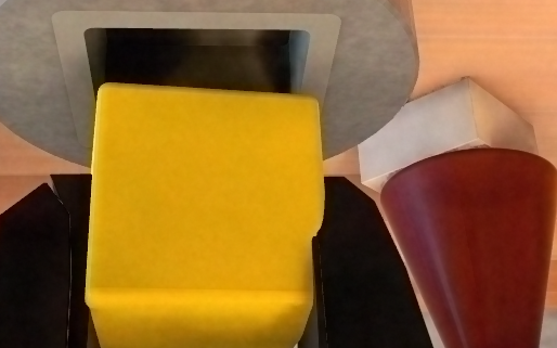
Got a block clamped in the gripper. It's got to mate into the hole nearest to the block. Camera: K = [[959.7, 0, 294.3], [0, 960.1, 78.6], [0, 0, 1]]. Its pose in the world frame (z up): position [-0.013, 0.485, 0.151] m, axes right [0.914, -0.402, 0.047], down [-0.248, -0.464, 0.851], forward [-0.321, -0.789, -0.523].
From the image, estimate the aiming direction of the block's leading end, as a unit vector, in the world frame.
[0.01, 0.03, -1.00]
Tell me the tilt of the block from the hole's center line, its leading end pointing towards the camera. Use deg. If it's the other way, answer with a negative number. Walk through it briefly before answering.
Leading end at (197, 135)
20 mm back along its center line: (197, 267)
If it were straight, that would be at (197, 266)
The difference has a component of 1.4 px further from the camera
At about 2.67 px/mm, that's 1.4 / 2.67 = 0.5 mm
Its tail end leans asin(0.5 / 20) = 1° that way, so its leading end points nearer to the camera
=> +1
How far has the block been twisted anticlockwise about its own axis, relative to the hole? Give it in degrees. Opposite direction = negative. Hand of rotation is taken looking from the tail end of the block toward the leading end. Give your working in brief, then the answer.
Across its leading end, its midline runs from (94, 129) to (297, 140)
Matched to the hole, that would run from (94, 135) to (299, 134)
So it's rolled about 7° clockwise
=> -7
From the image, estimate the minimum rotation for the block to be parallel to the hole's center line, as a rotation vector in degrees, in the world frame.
[-1, 1, 0]
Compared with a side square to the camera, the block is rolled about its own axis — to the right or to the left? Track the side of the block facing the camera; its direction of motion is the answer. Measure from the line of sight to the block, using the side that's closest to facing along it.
Right
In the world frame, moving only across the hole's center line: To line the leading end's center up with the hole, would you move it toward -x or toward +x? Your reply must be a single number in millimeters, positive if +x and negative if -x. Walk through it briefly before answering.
Move to the right ≈ 0.0 mm, along [0.88, -0.48, 0.00]
Move further from the camera ≈ -3.0 mm, along [-0.48, -0.88, 0.00]
x: 0.0 × 0.88 + -3.0 × -0.48 = 1.4 mm
=> +1.4
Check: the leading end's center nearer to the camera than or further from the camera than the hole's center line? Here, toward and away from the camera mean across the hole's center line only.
Further
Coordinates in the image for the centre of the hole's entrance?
(198, 87)
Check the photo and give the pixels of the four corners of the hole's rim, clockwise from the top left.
(82, 27), (311, 30), (292, 136), (101, 136)
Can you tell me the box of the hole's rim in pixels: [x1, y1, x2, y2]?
[82, 27, 311, 136]
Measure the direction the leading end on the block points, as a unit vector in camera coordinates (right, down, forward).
[-0.05, -0.86, 0.50]
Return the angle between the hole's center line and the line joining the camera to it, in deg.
59
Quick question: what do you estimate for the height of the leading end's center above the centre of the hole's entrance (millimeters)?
6.3
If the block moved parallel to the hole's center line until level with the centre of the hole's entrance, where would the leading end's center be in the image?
(198, 97)
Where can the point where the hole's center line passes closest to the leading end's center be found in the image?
(198, 125)
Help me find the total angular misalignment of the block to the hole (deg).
2
